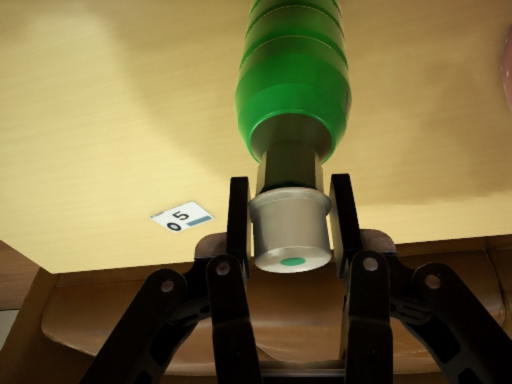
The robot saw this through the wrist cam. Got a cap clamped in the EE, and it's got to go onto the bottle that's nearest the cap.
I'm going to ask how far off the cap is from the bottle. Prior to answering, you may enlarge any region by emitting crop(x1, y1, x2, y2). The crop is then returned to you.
crop(220, 120, 370, 270)
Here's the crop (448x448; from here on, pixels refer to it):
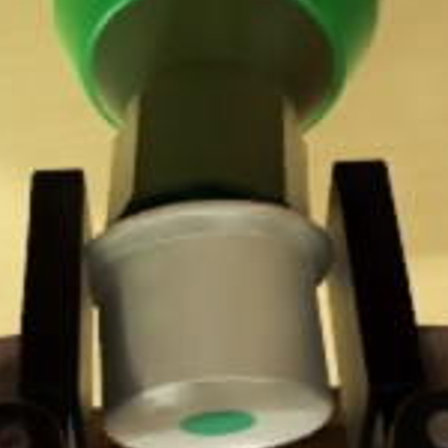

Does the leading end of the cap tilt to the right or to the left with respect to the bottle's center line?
Left

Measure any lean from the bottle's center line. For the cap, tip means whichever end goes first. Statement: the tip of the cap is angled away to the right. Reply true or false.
false

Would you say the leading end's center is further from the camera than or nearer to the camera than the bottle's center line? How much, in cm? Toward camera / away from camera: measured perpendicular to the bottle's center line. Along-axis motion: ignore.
Nearer, 0.21 cm

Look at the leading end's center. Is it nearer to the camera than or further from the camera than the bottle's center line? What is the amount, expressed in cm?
Nearer, 0.21 cm

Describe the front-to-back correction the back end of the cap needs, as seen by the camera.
Leaning toward the camera

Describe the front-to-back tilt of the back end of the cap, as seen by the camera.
Leaning away from the camera

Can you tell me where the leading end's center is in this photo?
[202, 261]

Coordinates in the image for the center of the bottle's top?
[206, 244]

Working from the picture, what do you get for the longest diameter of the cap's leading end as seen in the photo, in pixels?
259 px

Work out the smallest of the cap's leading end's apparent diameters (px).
114 px

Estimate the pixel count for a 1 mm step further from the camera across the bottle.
4.2

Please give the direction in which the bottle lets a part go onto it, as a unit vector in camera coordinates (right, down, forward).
[0.07, -0.78, 0.62]

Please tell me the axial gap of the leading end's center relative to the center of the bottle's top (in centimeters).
0.46 cm

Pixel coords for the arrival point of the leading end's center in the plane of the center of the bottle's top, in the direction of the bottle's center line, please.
[203, 235]

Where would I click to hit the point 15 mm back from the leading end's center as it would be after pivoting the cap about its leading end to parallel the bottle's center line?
[200, 353]
